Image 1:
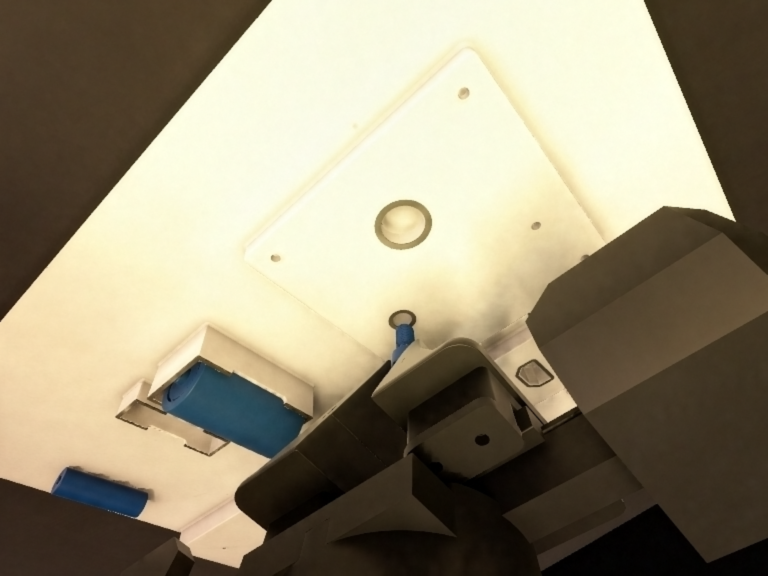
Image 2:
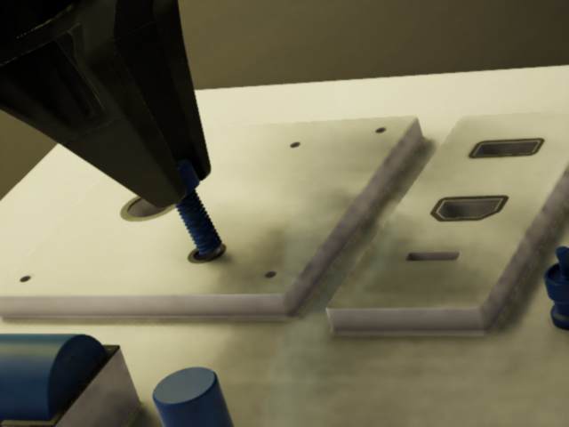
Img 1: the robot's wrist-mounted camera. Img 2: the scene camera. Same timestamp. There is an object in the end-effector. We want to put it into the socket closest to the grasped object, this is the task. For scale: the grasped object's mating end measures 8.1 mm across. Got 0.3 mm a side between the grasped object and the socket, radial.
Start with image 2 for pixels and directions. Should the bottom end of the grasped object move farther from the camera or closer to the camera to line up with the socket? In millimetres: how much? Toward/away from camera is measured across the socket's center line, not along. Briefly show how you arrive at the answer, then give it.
Image 2: leading end at [211, 248], socket at [206, 252]
Image 1: leading end at [404, 331], socket at [402, 320]
Let g be the gap along the axis, d the offset away from image 2's camera, and s the offset to the right in image 2
s ≈ 1.7 mm
In image 2 it looks 0.8 mm out along the axis: 0.9 g + 0.44 d = 0.8
In image 1 it looks 4.9 mm out along the axis: 0.69 g - 0.67 d + 0.28 s = 4.9
Solving: g = 2.7 mm, d = -3.8 mm
So: 3.8 mm farther

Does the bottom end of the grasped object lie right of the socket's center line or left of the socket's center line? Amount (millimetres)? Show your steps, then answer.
Leading end at [211, 248], socket at [206, 252]
Gap along the axis ≈ 2.8 mm
Pushed straight in, it lands at [213, 256]
Its miss has a component of 5.5 px right
Scale that way ≈ 3.21 px/mm
Offset = 5.5 / 3.21 = 1.7 mm
So: 1.7 mm right

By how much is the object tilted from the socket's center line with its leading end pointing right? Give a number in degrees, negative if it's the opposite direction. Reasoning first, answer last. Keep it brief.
Leading end at [211, 248]
10 mm back along its center line: [196, 220]
If it were straight, that would be at [201, 220]
The difference has a component of 4.7 px left
At about 3.25 px/mm, that's 4.7 / 3.25 = 1.4 mm
Its tail end leans asin(1.4 / 10) = 8° that way, so its leading end points right
So: 8

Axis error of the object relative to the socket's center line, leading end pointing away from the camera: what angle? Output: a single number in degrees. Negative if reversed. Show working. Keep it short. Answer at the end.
If it were straight, the object would be seen about 64° from end-on
It's seen about 75° from end-on
Its tail end leans 75 - 64 = 11° farther from the camera, so its leading end points closer to the camera
So: -11

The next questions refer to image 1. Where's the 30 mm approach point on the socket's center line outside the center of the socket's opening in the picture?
[411, 371]

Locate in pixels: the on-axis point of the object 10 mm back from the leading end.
[405, 343]

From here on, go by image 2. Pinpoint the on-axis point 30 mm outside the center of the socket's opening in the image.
[178, 169]

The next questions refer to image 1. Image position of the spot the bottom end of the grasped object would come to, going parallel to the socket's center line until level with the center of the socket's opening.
[403, 326]
